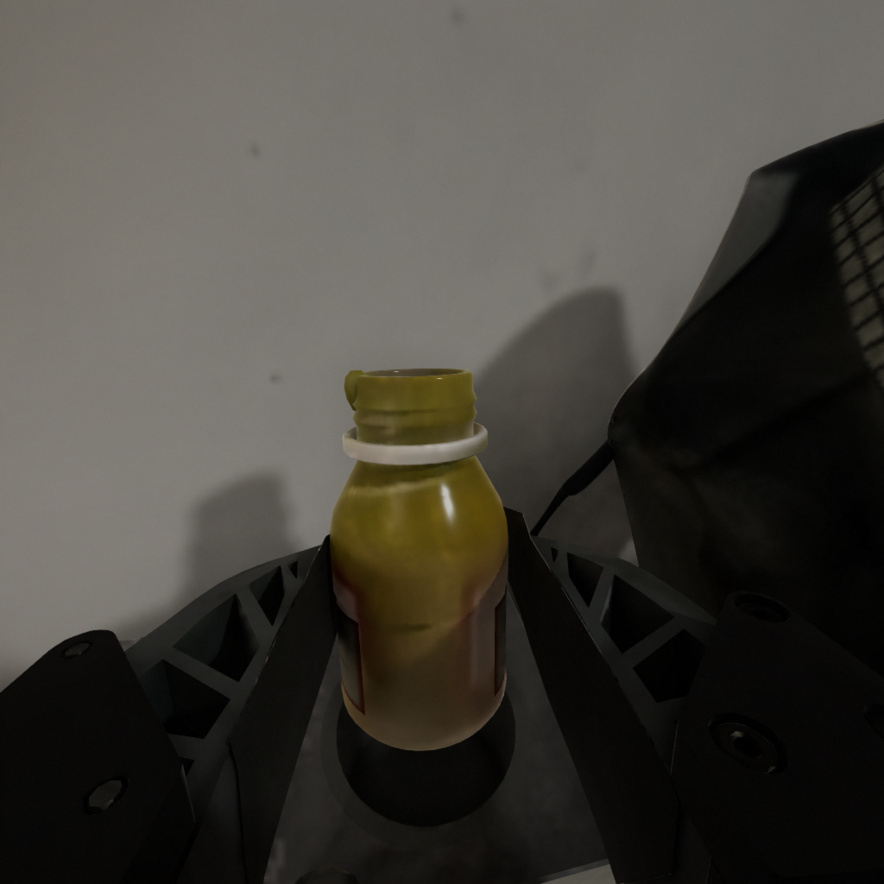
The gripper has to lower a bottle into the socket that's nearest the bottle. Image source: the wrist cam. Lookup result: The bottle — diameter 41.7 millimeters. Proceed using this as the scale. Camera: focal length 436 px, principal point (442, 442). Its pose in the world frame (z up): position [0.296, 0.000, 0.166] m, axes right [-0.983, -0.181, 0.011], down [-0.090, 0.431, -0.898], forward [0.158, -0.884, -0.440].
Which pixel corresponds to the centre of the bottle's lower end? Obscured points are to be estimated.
(425, 684)
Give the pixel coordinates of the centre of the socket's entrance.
(426, 718)
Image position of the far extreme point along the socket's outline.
(425, 642)
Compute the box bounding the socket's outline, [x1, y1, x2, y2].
[336, 643, 515, 825]
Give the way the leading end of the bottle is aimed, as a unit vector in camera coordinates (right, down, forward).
[0.02, 0.97, 0.23]
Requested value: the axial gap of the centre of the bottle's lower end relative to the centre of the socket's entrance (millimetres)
9.2 mm
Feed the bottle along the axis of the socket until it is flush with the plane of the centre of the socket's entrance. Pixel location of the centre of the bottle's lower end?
(425, 707)
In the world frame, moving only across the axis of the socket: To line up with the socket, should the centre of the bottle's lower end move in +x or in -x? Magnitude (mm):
-x, 1.0 mm
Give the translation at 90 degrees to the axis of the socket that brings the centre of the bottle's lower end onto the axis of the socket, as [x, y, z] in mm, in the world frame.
[-1.0, 2.8, 0.0]
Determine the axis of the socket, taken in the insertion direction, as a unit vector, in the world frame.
[0.00, 0.00, -1.00]
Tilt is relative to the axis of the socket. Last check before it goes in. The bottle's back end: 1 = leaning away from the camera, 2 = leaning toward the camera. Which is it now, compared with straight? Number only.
1
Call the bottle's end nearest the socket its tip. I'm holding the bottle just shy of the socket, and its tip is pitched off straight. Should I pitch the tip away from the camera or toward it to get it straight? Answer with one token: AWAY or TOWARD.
AWAY
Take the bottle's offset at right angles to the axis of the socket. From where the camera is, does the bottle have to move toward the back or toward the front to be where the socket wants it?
front
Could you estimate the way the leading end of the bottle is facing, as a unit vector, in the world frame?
[-0.07, 0.21, -0.97]
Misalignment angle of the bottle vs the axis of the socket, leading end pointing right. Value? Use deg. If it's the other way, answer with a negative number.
1
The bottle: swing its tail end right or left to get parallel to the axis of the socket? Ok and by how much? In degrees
Right, 1°
